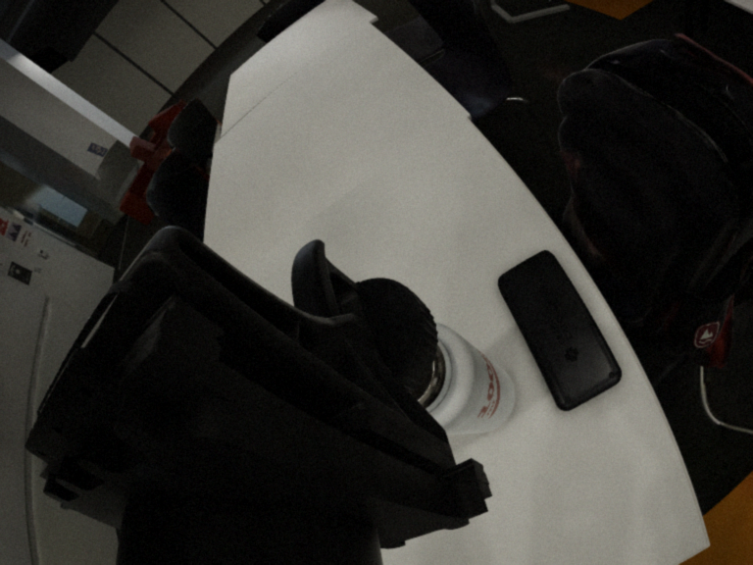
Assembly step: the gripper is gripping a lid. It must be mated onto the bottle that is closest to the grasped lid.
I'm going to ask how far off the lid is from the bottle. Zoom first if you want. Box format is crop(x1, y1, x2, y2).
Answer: crop(250, 180, 520, 450)
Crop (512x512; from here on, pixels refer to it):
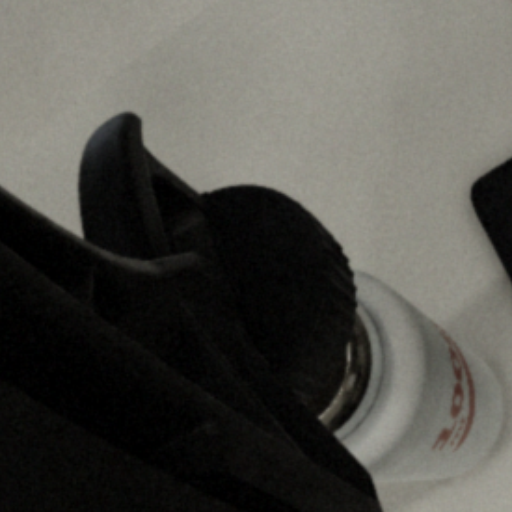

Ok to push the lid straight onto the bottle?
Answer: Not yet. Tilt the lid's back end 4 deg toward the bottom of the picture and 3 deg nearer to the camera, pivoting on its leading end. Move the lid 9.9 mm toward the bottom of the picture and 9.6 mm further from the camera. Then guide it straight on.

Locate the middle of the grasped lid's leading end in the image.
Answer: (253, 316)

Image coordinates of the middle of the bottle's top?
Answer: (275, 357)

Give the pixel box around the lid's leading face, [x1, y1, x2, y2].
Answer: [163, 213, 358, 427]

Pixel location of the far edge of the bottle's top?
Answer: (213, 332)

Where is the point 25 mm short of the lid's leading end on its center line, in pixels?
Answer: (207, 289)

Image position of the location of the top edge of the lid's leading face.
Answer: (297, 215)

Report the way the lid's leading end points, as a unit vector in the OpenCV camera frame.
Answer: [0.52, 0.43, 0.74]

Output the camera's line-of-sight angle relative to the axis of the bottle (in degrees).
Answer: 30

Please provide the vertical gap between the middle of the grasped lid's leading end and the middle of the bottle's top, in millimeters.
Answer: 39.0

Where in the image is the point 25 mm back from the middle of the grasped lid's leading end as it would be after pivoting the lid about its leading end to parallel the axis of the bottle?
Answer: (207, 296)

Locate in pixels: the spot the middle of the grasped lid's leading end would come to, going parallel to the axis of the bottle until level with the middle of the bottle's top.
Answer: (308, 340)

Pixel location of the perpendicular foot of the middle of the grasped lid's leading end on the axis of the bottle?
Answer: (216, 336)
